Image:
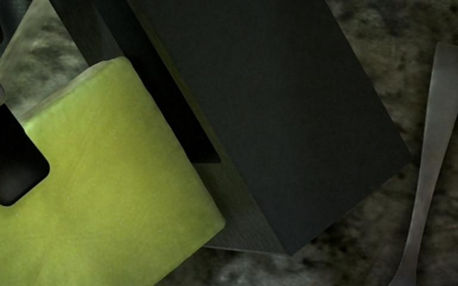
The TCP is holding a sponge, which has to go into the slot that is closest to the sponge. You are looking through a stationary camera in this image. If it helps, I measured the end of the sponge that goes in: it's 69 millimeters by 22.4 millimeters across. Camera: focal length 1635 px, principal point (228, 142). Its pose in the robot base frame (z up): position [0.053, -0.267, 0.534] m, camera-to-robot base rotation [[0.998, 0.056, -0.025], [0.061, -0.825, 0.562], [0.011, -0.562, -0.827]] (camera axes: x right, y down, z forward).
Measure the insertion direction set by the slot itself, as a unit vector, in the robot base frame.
[0.70, 0.72, 0.00]

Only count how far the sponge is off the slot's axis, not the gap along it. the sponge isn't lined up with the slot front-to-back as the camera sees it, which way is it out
back, away from the camera

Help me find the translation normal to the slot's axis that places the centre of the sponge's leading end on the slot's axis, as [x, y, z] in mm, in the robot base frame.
[-5.9, 5.8, 29.4]

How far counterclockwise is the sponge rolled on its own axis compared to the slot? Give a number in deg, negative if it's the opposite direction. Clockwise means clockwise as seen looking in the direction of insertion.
1

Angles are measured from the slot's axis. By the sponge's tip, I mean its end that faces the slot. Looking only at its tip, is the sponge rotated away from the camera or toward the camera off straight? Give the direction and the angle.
Away from the camera, 6°

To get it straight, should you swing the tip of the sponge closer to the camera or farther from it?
closer

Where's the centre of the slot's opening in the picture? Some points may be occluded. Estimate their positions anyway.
(151, 71)

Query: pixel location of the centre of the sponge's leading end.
(164, 141)

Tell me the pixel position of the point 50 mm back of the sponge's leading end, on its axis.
(55, 224)

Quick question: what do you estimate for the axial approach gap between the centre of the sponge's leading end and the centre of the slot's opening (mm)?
2.2 mm

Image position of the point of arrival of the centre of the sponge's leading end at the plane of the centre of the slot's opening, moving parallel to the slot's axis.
(169, 137)
